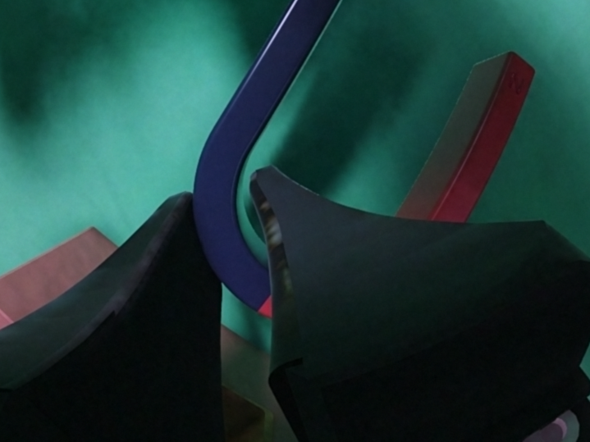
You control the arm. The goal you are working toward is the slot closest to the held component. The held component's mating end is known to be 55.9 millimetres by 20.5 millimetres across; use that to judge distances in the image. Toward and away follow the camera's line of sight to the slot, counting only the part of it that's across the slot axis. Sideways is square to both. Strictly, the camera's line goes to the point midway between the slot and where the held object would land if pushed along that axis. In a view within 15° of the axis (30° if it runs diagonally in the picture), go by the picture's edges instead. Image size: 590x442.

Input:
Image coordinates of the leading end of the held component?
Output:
[256, 295]
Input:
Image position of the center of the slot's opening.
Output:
[172, 383]
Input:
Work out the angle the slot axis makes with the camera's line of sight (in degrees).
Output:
51 degrees
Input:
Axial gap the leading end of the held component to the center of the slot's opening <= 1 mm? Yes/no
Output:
No
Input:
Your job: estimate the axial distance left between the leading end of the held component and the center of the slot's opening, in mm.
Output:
29.8 mm
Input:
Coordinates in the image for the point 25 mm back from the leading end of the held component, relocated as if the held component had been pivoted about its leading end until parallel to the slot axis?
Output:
[323, 214]
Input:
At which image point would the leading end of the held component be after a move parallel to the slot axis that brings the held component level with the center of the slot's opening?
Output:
[185, 369]
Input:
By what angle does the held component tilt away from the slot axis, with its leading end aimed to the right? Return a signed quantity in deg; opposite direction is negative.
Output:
4
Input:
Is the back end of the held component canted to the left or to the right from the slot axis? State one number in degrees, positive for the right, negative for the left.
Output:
-4
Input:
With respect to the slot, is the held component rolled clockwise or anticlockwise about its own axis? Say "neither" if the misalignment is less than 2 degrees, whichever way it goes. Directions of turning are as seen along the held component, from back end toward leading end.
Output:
neither
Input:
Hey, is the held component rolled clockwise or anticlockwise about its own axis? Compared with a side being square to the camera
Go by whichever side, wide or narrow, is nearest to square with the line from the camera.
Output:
Anticlockwise
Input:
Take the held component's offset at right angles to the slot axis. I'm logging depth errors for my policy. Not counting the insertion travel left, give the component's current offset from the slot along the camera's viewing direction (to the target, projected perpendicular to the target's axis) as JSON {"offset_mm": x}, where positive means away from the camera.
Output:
{"offset_mm": 8.7}
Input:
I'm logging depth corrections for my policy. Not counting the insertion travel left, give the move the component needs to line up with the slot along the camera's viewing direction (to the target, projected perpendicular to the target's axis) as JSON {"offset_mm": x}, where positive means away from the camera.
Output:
{"offset_mm": -8.7}
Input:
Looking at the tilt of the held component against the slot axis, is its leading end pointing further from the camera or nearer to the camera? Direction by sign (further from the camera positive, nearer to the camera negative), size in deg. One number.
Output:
-1
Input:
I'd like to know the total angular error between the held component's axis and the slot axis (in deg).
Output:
5 degrees
